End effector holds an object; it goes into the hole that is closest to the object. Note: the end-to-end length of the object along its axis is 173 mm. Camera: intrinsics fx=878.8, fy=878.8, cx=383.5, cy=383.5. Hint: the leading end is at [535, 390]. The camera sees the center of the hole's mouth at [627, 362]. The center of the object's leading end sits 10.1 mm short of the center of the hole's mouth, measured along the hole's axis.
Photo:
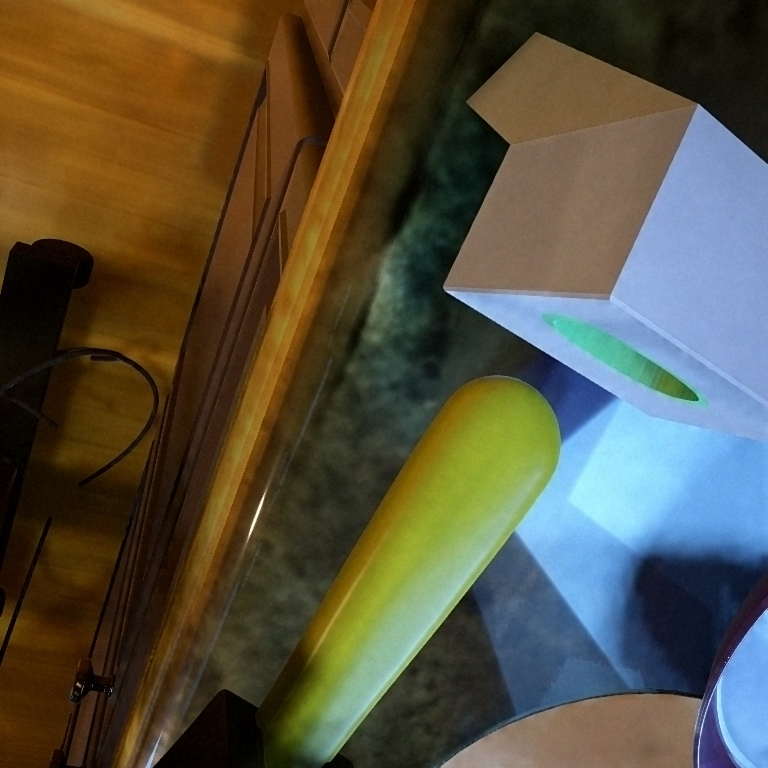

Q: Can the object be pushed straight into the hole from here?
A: No. Tilt the object's tail end 10° right and 3° away from the camera, pivoting on its leading end. Move the object 11 mm right. Then guide it straight in.
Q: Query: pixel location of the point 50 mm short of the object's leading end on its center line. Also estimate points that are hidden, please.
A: [350, 653]
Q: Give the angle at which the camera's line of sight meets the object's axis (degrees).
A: 79°
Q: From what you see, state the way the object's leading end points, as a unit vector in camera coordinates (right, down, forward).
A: [0.58, -0.81, 0.10]
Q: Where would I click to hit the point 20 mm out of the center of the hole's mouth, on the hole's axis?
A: [574, 477]
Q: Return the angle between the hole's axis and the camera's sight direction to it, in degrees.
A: 78°
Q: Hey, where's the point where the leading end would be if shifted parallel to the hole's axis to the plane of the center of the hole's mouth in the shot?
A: [561, 333]
